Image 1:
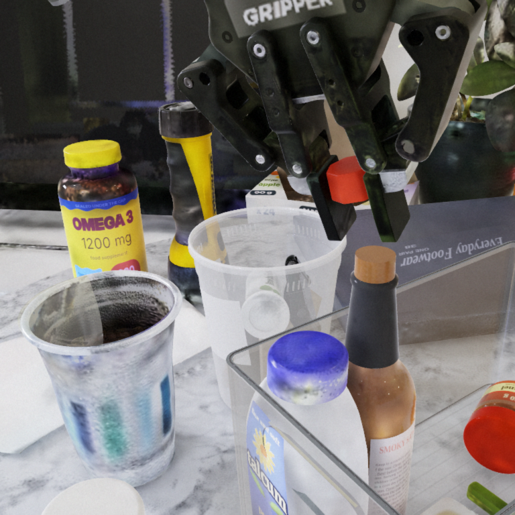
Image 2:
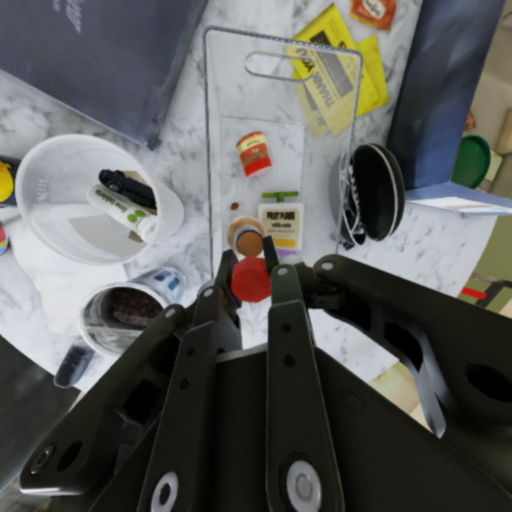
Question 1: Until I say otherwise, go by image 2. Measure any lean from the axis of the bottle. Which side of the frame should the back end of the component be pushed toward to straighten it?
Right

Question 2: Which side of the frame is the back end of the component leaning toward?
Left

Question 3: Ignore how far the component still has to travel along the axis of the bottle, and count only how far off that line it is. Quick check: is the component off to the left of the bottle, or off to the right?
It's off to the left.

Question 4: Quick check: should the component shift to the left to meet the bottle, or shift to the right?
It should shift to the right.

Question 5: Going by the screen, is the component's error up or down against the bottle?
The error is down on the screen.

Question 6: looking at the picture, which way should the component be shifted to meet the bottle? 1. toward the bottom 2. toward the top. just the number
2

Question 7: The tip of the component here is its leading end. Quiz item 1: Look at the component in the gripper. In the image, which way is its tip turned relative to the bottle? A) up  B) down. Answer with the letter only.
A

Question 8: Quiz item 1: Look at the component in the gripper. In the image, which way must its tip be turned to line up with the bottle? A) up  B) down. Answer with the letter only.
B

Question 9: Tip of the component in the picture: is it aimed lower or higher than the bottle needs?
higher
